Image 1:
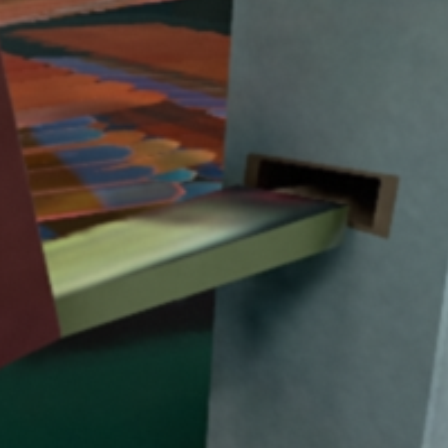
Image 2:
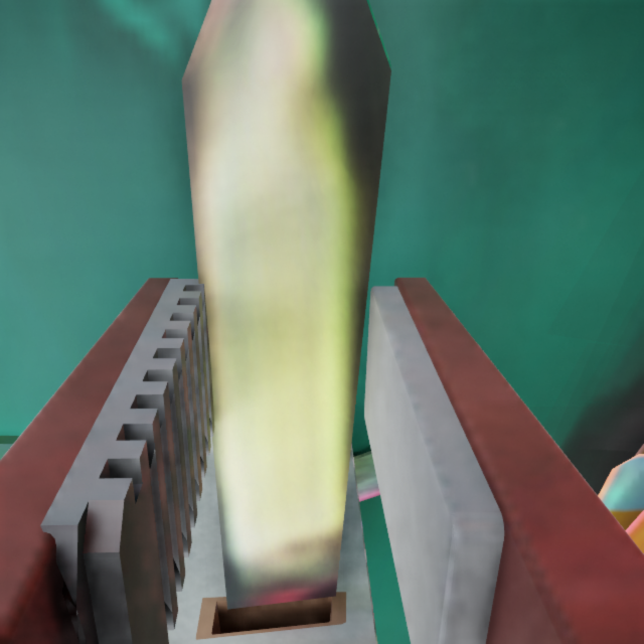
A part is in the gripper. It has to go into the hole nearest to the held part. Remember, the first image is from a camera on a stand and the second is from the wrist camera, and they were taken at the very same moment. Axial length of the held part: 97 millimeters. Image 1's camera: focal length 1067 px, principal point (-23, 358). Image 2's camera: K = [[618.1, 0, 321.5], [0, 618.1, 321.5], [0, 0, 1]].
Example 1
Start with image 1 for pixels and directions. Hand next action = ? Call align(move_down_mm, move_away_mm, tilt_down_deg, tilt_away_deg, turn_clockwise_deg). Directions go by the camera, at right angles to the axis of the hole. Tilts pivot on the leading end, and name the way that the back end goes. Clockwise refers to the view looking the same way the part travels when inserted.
align(-2.0, -2.3, -6, -2, 0)
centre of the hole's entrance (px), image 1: (313, 186)
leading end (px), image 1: (291, 207)
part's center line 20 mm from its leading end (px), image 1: (147, 252)
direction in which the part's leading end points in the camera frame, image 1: [0.89, -0.29, 0.35]
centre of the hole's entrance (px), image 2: (273, 614)
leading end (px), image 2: (283, 594)
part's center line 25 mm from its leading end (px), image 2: (282, 487)
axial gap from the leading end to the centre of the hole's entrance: 1.5 mm
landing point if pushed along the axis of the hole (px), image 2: (283, 598)
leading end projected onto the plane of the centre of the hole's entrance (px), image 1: (301, 206)
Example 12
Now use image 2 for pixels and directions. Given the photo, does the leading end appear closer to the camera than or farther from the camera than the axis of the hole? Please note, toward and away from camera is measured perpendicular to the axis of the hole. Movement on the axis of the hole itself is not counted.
farther
